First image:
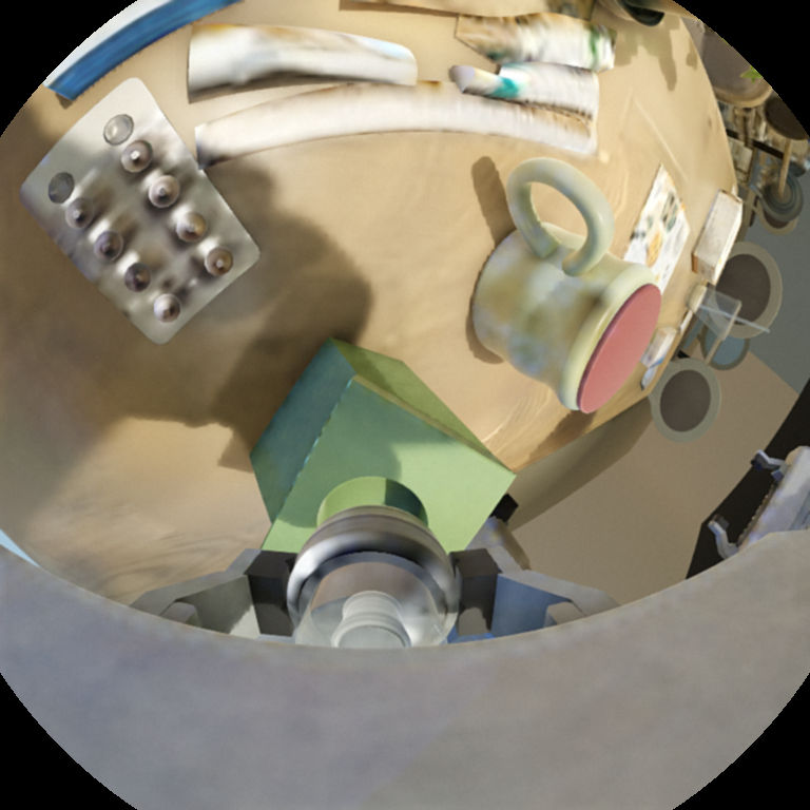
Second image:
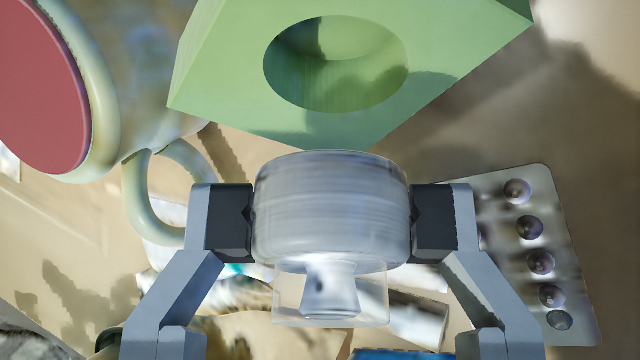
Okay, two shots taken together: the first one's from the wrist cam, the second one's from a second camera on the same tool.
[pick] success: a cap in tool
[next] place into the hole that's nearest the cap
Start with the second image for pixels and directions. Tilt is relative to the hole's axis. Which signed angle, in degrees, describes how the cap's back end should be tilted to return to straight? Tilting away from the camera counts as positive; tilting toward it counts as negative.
-7°

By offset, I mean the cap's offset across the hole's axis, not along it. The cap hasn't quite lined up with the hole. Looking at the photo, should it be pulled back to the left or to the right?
It should be pulled back to the right.

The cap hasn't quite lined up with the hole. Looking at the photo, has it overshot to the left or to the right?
It has overshot to the left.

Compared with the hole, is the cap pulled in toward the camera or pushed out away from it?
Pushed out
